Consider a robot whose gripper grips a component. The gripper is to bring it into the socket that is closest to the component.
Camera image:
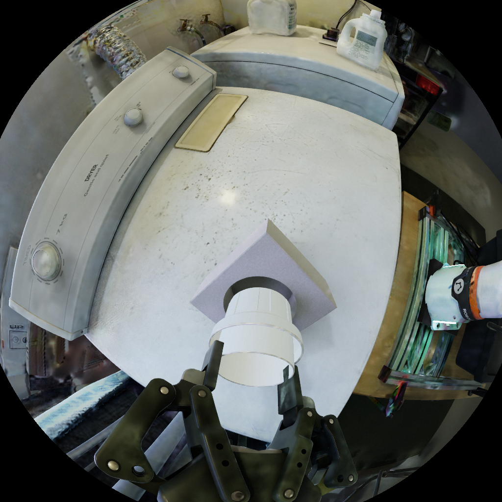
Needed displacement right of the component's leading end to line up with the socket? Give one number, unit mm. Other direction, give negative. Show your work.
Leading end at (259, 310), socket at (259, 308)
Gap along the axis ≈ 7.8 mm
Pushed straight in, it lands at (260, 305)
Its miss has a component of 0.3 px right
Scale that way ≈ 1.02 px/mm
Offset = 0.3 / 1.02 = 0.3 mm
So: -0.3
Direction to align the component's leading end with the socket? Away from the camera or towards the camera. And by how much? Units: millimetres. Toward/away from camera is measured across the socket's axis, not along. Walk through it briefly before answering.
Leading end at (259, 310), socket at (259, 308)
Gap along the axis ≈ 7.8 mm
Pushed straight in, it lands at (260, 305)
Its miss has a component of 2.8 px towards the camera
Scale that way ≈ 0.79 px/mm
Offset = 2.8 / 0.79 = 3.5 mm
So: away, 3.5 mm
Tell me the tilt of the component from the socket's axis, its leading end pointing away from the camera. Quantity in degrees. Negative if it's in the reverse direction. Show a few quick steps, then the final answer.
If it were straight, the component would be seen about 40° from end-on
It's seen about 45° from end-on
Its back end leans 45 - 40 = 5° away from the camera, so its leading end points towards the camera
So: -5
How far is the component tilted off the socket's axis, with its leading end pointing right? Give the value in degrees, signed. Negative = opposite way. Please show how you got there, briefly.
Leading end at (259, 310)
50 mm back along its center line: (254, 355)
If it were straight, that would be at (253, 352)
The difference has a component of 1.5 px right
At about 1.35 px/mm, that's 1.5 / 1.35 = 1.1 mm
Its back end leans asin(1.1 / 50) = 1° that way, so its leading end points left
So: -1
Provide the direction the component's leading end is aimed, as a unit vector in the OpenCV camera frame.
[0.10, -0.46, 0.88]
